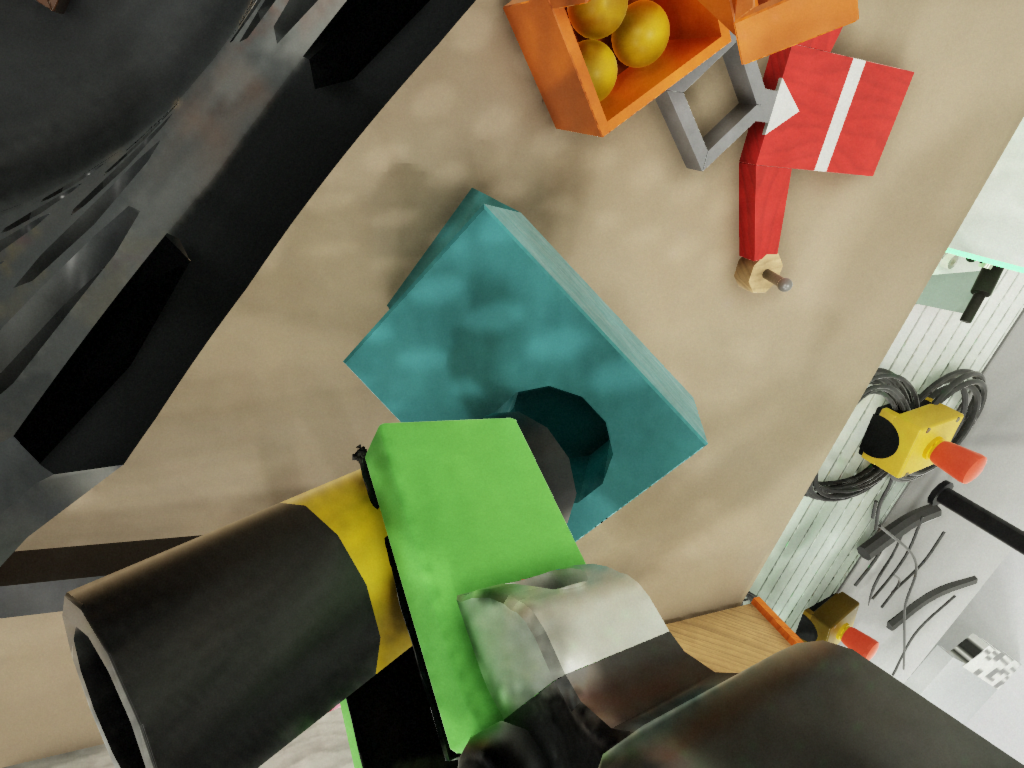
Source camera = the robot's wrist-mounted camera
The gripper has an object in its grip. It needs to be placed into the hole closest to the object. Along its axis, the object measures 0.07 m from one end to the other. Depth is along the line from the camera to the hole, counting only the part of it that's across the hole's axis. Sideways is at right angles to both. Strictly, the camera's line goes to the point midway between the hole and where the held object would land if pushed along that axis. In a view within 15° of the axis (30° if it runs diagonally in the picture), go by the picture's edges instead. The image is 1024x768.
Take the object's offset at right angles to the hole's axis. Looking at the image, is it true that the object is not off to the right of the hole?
Yes
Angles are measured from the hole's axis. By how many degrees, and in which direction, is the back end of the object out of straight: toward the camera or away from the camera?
12.2°, away from the camera
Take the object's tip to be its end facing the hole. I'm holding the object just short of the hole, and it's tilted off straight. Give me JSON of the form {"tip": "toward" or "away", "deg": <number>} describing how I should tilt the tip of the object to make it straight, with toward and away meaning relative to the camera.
{"tip": "away", "deg": 12.2}
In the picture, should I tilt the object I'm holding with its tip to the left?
Yes
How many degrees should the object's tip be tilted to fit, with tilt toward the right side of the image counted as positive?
-21.6°
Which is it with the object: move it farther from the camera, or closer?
Move it closer to the camera, 4.0 mm.
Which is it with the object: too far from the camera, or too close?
Too far from the camera, 4.0 mm.
